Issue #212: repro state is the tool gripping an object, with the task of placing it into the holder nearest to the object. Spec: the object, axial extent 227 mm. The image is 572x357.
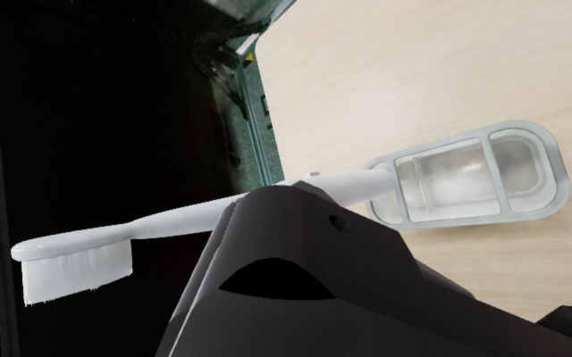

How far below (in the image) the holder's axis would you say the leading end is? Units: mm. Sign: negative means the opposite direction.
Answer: -11.2

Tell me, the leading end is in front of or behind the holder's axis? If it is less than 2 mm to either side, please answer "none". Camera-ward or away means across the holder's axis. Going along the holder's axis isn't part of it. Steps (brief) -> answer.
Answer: Leading end at [382, 182], holder at [381, 194]
Gap along the axis ≈ 31.6 mm
Pushed straight in, it lands at [394, 179]
Its miss has a component of 16.5 px toward the viewer
Scale that way ≈ 0.98 px/mm
Offset = 16.5 / 0.98 = 16.8 mm
So: In front

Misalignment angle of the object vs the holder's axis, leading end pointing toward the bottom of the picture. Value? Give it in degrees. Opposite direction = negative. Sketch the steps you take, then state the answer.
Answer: Leading end at [382, 182]
50 mm back along its center line: [357, 187]
If it were straight, that would be at [356, 187]
The difference has a component of 0.4 px toward the top of the picture
At about 1.32 px/mm, that's 0.4 / 1.32 = 0.3 mm
Its back end leans asin(0.3 / 50) = 0° that way
So: 0

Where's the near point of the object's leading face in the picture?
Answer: [395, 178]

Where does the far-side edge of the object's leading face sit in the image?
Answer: [369, 185]

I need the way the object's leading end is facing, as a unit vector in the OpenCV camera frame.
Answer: [0.67, -0.06, 0.74]

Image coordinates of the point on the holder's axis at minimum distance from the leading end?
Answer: [368, 198]
